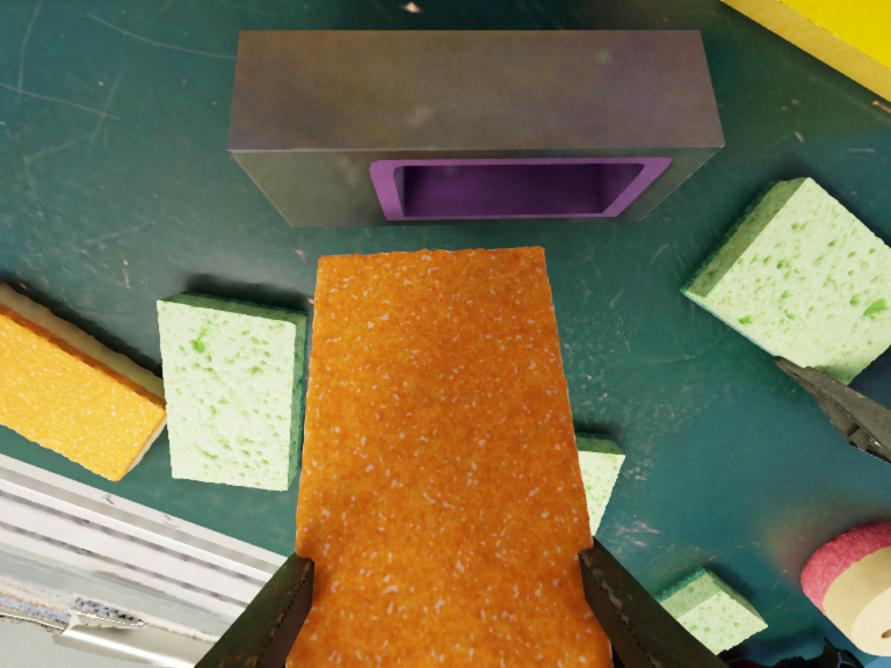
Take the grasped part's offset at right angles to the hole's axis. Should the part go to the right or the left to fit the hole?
It should go to the right.

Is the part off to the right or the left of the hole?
It's off to the left.

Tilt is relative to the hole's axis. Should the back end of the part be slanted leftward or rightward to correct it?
It should be slanted leftward.

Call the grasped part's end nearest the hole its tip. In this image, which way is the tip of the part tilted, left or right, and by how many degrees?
Left, 2 degrees

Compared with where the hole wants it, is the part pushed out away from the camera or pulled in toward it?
Pushed out

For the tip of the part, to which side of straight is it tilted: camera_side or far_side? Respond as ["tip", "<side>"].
["tip", "far_side"]
